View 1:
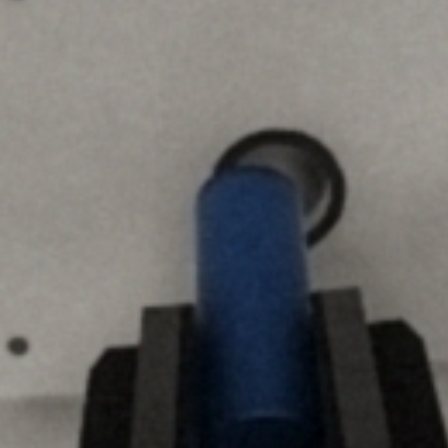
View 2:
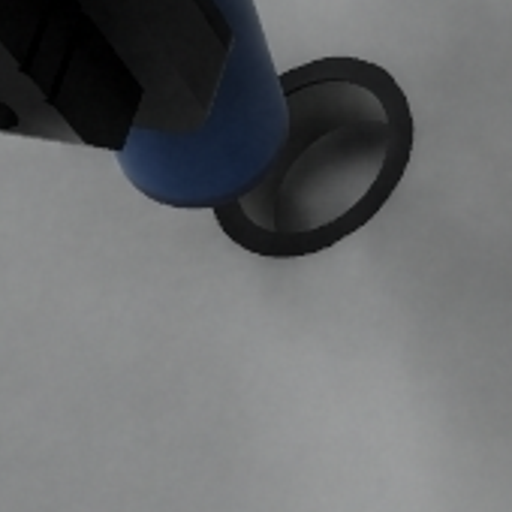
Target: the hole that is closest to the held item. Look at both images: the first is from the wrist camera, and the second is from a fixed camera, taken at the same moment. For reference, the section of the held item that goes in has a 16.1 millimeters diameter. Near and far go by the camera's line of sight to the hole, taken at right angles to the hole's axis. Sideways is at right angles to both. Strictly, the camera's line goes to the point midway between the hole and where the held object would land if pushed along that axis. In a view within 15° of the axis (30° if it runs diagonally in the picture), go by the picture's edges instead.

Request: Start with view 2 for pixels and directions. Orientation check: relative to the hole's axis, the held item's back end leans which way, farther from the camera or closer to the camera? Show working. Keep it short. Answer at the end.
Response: Leading end at (202, 131)
10 mm back along its center line: (180, 77)
If it were straight, that would be at (142, 73)
The difference has a component of 23.7 px closer to the camera
At about 8.09 px/mm, that's 23.7 / 8.09 = 2.9 mm
Its back end leans asin(2.9 / 10) = 17° that way, so its leading end points farther from the camera
Answer: Closer
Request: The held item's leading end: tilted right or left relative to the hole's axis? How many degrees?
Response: 12° left
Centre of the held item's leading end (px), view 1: (247, 203)
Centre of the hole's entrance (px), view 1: (277, 193)
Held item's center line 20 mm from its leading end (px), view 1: (254, 293)
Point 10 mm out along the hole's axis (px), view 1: (279, 214)
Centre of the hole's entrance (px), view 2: (309, 154)
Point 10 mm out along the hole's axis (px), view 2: (258, 101)
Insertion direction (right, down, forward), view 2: [0.42, 0.44, 0.79]
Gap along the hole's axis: 12.3 mm
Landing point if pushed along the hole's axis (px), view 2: (268, 195)
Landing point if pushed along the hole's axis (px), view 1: (247, 178)
